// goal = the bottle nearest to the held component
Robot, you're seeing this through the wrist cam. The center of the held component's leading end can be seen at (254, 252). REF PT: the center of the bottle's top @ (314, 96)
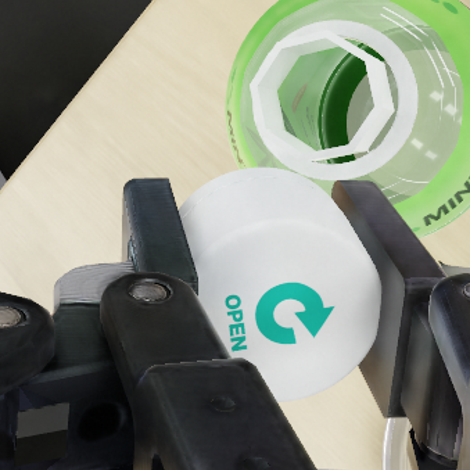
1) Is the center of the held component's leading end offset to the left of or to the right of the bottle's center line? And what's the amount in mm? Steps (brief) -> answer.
Leading end at (254, 252), bottle at (314, 96)
Gap along the axis ≈ 29.1 mm
Pushed straight on, it lands at (293, 238)
Its miss has a component of 21.7 px left
Scale that way ≈ 5.43 px/mm
Offset = 21.7 / 5.43 = 4.0 mm
Answer: Left, 4.0 mm
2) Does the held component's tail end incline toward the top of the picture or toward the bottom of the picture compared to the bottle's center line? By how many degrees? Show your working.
Leading end at (254, 252)
20 mm back along its center line: (281, 312)
If it were straight, that would be at (220, 265)
The difference has a component of 46.1 px toward the bottom of the picture
At about 7.03 px/mm, that's 46.1 / 7.03 = 6.6 mm
Its tail end leans asin(6.6 / 20) = 19° that way, so its leading end points toward the top of the picture
Answer: Down, 19°
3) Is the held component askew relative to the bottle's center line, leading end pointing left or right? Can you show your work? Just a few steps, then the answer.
Leading end at (254, 252)
20 mm back along its center line: (281, 312)
If it were straight, that would be at (220, 265)
The difference has a component of 55.8 px right
At about 6.95 px/mm, that's 55.8 / 6.95 = 8.0 mm
Its tail end leans asin(8.0 / 20) = 24° that way, so its leading end points left
Answer: Left
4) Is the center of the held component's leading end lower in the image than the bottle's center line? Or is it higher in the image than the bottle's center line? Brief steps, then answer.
Leading end at (254, 252), bottle at (314, 96)
Gap along the axis ≈ 29.1 mm
Pushed straight on, it lands at (293, 238)
Its miss has a component of 142.6 px toward the bottom of the picture
Scale that way ≈ 5.38 px/mm
Offset = 142.6 / 5.38 = 26.5 mm
Answer: Lower
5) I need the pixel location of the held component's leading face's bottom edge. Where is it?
(249, 335)
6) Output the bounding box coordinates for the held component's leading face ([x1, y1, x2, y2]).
[162, 166, 347, 334]
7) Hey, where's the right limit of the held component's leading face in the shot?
(347, 240)
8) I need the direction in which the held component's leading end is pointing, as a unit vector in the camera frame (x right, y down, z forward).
[0.01, -0.32, 0.95]
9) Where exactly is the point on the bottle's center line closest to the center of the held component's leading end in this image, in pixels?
(279, 87)
